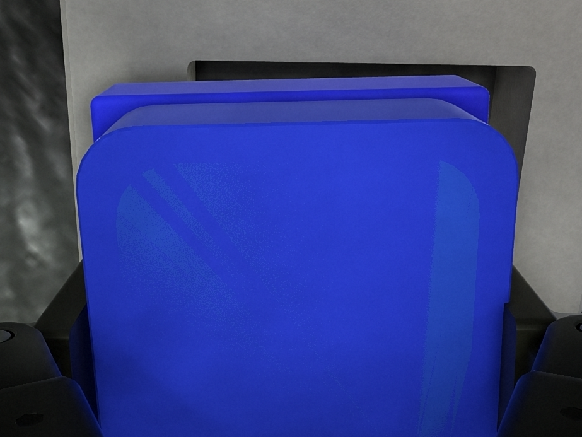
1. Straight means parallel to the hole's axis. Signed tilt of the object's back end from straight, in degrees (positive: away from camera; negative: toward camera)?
-5°

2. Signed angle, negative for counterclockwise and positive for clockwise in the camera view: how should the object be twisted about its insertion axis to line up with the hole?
2°

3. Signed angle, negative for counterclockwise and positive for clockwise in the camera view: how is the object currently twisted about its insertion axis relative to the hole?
-2°

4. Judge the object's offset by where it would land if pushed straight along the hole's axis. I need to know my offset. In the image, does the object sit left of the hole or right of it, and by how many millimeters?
Left of it, 13 mm
